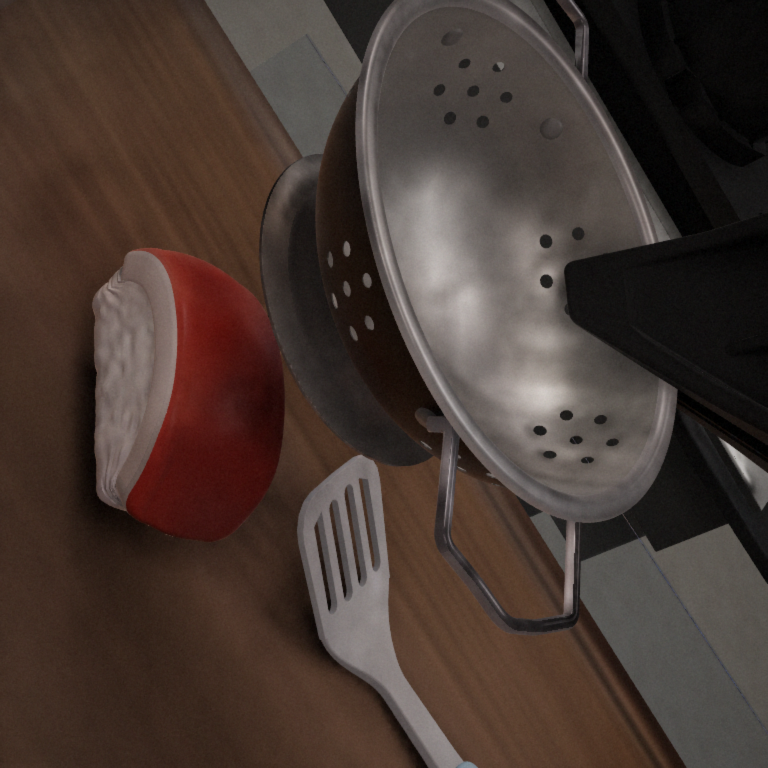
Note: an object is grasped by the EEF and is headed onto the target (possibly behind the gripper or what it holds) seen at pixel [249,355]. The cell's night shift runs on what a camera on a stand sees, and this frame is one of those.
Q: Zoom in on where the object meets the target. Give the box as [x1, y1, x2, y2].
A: [110, 20, 560, 470]
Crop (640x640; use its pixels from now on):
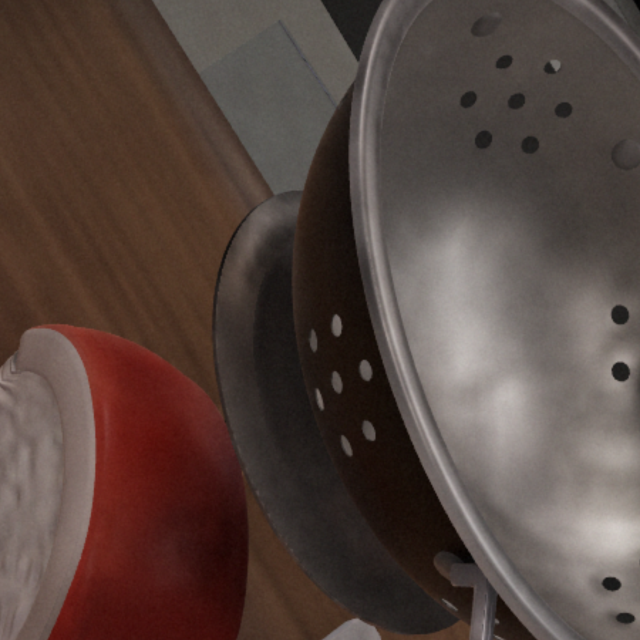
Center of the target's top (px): (198, 476)
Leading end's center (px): (362, 411)
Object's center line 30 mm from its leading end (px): (552, 343)
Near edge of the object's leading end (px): (242, 478)
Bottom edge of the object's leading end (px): (450, 623)
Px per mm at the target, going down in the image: 7.4
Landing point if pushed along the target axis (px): (207, 494)
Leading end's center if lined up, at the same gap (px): (352, 393)
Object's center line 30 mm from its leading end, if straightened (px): (538, 317)

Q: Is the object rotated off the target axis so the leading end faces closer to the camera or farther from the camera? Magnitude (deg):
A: Closer, 1.0 degrees

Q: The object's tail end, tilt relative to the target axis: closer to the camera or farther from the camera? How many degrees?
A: Farther, 1.0 degrees

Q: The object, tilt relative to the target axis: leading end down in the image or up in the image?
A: Up

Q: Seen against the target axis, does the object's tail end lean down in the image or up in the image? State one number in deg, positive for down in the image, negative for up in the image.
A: 6.9
